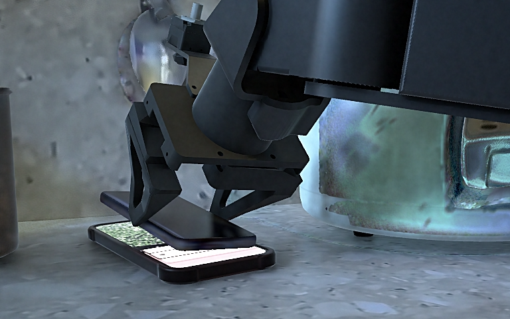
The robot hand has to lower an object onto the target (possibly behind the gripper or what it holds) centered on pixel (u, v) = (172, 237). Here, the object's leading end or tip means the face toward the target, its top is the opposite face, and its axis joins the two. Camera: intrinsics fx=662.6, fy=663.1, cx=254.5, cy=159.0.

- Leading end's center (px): (171, 222)
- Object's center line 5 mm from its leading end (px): (172, 216)
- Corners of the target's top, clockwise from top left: (82, 226), (173, 215), (283, 251), (172, 270)
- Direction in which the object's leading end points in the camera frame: [-0.13, 0.98, 0.13]
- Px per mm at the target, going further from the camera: 0.3
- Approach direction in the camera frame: [0.02, 0.99, 0.10]
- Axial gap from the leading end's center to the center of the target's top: 11.3 mm
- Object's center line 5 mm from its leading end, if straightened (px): (171, 216)
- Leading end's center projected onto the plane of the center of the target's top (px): (172, 237)

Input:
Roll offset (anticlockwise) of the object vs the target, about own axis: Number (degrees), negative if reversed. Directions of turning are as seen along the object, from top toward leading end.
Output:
2

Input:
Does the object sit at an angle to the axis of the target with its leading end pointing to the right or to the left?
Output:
Left

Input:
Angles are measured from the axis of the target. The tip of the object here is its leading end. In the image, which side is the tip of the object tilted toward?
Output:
Left

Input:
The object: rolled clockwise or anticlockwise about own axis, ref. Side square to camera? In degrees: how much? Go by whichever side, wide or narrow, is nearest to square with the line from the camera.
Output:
29° anticlockwise

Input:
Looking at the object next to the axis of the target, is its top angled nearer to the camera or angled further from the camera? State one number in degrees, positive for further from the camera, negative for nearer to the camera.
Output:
-3

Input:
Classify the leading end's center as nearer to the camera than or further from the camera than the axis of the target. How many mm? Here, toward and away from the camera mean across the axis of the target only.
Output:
Can't tell exactly from this view: probably between 8.0 mm nearer and 8.0 mm further. A closer look or another angle would help.
